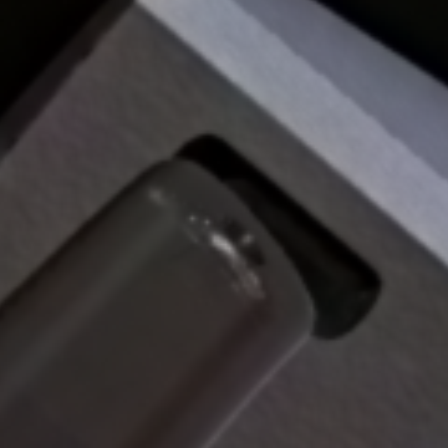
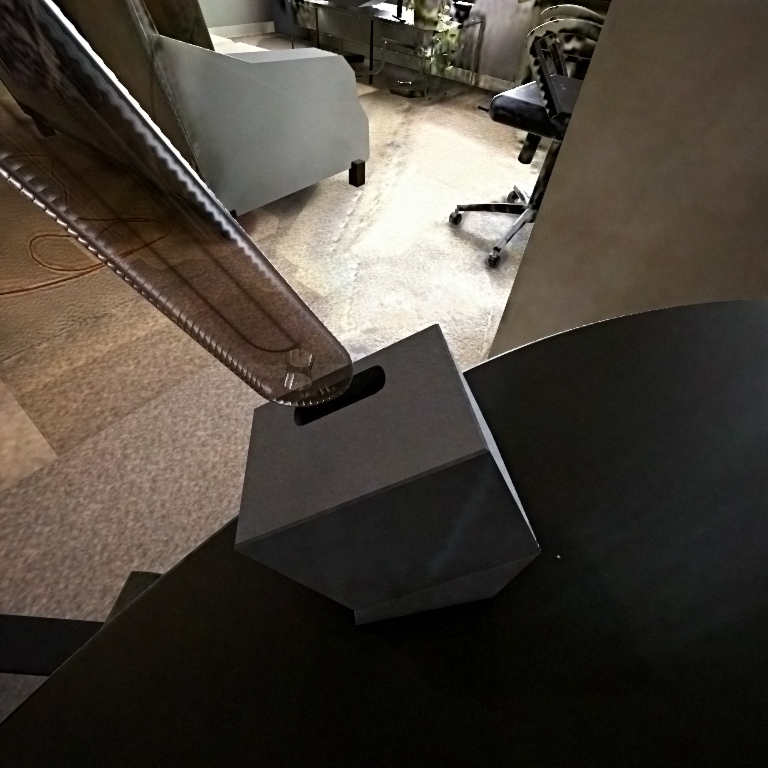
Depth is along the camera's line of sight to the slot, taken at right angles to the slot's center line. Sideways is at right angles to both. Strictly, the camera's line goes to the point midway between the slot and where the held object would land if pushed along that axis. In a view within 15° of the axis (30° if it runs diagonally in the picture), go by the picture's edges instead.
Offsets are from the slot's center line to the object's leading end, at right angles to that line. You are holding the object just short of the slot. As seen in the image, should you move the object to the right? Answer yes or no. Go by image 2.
Yes

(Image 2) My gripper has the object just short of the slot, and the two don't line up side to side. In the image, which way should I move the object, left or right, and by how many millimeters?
Right, 2 mm

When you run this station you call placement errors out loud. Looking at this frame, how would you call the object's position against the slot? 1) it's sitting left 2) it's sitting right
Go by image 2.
1

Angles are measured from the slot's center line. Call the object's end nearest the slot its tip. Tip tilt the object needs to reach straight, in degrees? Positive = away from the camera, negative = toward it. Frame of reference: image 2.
-5°

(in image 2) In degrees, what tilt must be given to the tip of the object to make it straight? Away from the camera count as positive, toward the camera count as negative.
-5°

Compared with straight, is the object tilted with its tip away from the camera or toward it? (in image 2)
It's tilted with its tip away from the camera.

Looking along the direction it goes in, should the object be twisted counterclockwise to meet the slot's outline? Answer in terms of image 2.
Yes.

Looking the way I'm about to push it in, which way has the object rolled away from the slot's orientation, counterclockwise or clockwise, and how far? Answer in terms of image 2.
Clockwise, 9°.

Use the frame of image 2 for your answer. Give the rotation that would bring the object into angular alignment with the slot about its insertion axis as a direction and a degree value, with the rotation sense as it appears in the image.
anticlockwise 9 deg
